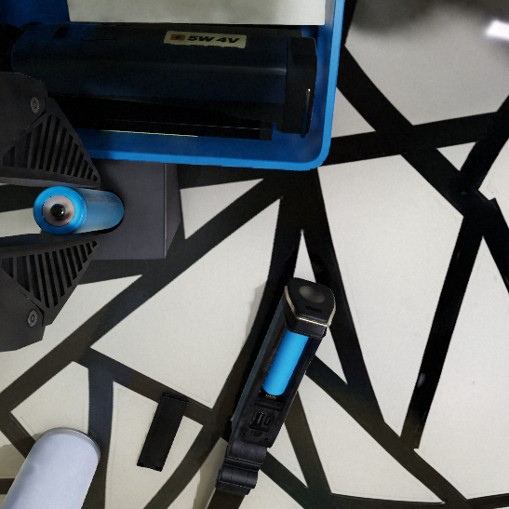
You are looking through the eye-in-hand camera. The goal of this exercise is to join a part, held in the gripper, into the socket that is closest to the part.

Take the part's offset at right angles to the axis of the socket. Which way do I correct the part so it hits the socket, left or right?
left

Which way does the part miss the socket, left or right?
right

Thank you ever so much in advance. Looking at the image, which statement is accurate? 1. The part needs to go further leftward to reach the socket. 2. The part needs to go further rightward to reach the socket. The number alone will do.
1

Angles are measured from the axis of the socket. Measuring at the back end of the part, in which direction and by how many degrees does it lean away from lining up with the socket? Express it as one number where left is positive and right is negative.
+6°

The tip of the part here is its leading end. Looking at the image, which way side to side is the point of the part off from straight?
Right

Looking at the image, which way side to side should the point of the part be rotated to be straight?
Left
